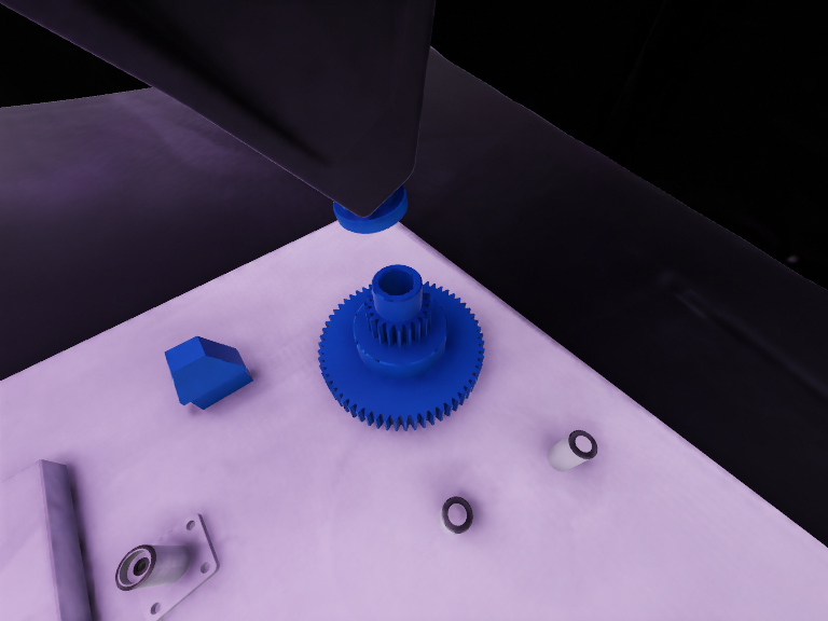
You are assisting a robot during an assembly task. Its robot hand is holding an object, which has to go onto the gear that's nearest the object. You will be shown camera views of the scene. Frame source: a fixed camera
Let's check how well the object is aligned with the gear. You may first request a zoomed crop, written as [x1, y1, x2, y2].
[320, 150, 570, 400]
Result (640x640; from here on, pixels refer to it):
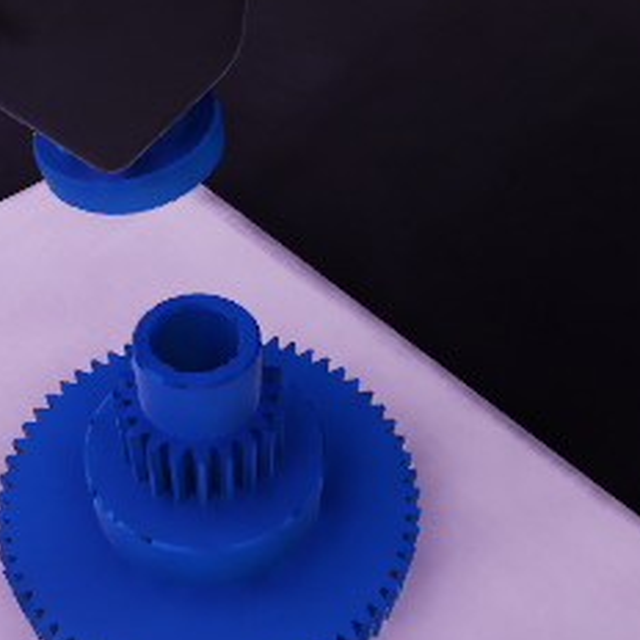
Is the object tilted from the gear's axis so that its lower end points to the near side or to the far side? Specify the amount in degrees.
2.0° to the far side
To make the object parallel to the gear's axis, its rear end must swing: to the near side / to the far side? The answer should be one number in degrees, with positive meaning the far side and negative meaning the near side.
+2.0
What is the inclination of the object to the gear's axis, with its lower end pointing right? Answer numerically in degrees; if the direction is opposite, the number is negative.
+7.5
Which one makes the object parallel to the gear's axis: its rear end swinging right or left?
right
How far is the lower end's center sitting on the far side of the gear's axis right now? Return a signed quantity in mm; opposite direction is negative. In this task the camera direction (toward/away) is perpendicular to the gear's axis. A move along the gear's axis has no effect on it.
-8.5
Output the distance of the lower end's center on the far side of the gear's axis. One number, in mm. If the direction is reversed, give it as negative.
-8.5
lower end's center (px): (134, 155)
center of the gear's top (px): (196, 336)
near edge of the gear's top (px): (202, 387)
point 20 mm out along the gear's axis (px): (186, 196)
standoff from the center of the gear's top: 31.1 mm
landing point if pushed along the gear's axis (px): (165, 397)
